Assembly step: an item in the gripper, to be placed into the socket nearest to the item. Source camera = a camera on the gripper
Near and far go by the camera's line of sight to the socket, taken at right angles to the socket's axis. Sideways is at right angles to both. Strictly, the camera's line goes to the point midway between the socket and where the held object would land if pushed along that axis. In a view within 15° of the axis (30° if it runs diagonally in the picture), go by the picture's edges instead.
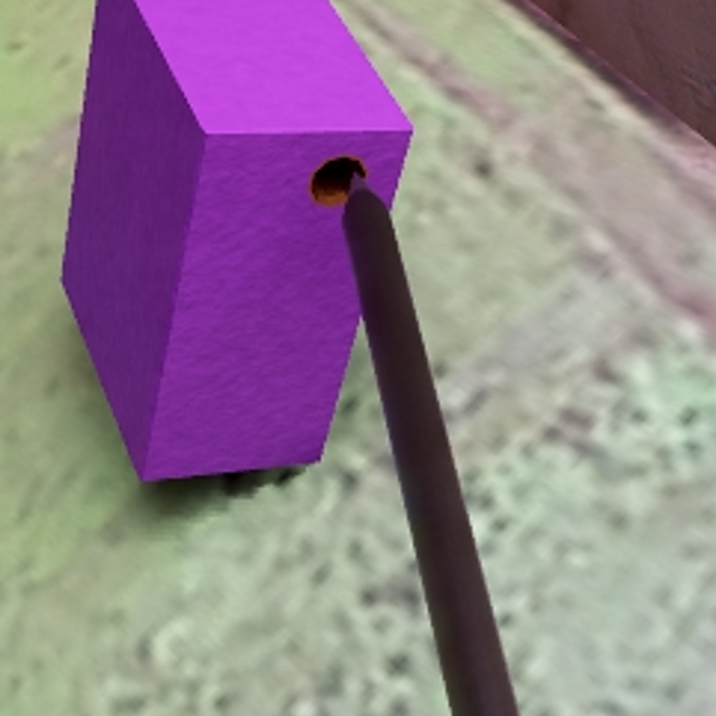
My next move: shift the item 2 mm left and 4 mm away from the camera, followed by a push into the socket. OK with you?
Not yet. Tilt the item's back end 11° right and 8° away from the camera, pivoting on its leading end. Then make that move, and push it straight in.
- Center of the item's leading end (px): (354, 169)
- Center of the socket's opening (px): (338, 181)
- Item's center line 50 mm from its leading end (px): (420, 450)
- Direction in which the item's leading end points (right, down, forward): [-0.15, -0.69, 0.71]
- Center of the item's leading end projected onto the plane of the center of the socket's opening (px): (343, 152)
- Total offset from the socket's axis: 4 mm
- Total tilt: 13°
